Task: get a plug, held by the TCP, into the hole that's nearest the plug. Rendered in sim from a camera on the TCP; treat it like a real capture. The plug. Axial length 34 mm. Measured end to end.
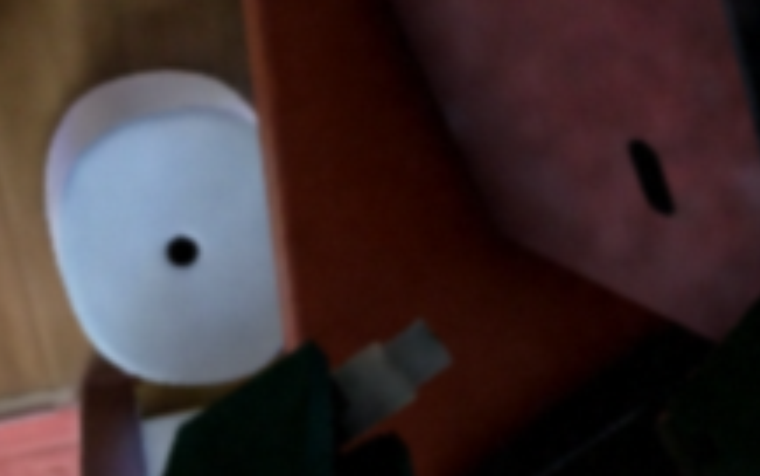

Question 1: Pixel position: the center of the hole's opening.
[651, 178]

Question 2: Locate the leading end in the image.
[438, 339]

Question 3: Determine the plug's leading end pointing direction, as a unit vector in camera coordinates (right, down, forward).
[0.80, -0.56, -0.19]

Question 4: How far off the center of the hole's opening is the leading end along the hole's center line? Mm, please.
35.3 mm

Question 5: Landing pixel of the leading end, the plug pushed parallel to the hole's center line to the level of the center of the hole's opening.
[645, 197]

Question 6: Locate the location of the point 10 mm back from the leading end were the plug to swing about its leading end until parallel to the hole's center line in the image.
[378, 381]

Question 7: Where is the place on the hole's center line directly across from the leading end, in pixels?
[435, 326]

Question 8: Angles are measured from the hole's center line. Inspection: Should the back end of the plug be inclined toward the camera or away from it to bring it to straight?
The back end should be inclined 13° toward the camera.

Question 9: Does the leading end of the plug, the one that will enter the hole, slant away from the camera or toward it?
toward

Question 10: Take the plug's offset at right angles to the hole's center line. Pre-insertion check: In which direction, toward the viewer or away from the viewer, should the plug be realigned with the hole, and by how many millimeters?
Toward the viewer, 4.5 mm

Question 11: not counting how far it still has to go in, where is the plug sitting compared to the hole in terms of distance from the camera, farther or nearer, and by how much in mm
farther, 4.5 mm
